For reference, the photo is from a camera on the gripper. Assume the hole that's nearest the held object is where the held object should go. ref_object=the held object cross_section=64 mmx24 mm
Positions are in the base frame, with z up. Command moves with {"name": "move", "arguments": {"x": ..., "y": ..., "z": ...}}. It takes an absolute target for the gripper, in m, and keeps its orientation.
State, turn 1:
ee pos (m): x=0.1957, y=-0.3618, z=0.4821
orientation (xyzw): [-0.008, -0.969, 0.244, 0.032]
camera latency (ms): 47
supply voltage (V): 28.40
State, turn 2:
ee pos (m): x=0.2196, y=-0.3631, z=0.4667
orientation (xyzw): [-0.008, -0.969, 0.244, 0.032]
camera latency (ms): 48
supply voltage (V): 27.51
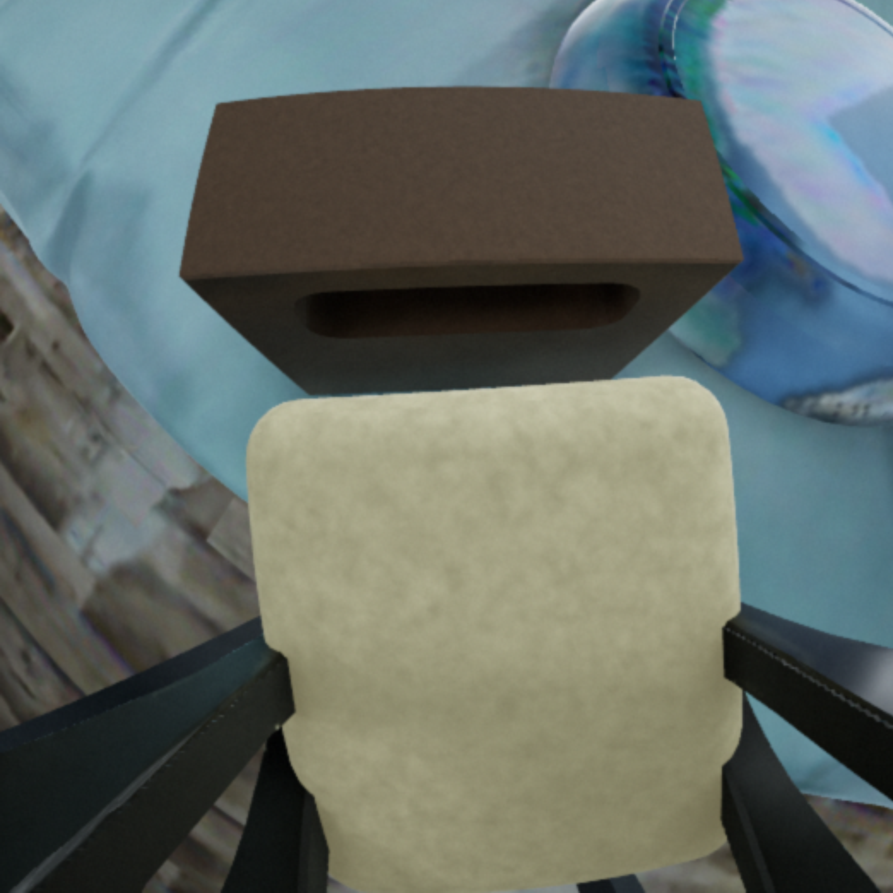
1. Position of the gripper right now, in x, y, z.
x=0.2196, y=-0.3631, z=0.4667
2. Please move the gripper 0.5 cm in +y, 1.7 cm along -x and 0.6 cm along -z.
{"name": "move", "arguments": {"x": 0.2026, "y": -0.3581, "z": 0.4607}}
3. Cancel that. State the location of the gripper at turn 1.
x=0.1957, y=-0.3618, z=0.4821
